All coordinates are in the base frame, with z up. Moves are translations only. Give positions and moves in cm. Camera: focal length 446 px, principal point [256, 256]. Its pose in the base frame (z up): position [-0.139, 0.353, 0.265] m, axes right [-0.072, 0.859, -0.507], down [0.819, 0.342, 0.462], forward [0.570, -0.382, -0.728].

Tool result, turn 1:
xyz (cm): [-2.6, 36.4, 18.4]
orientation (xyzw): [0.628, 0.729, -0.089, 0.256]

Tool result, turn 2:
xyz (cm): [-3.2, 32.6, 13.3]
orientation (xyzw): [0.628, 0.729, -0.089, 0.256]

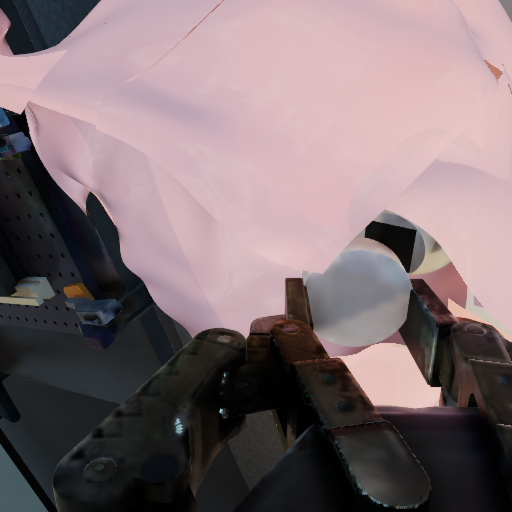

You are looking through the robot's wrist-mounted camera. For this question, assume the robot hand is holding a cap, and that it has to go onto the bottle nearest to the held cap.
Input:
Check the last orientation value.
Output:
[0.628, 0.729, -0.089, 0.256]
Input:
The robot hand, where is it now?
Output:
[-3.2, 32.6, 13.3]
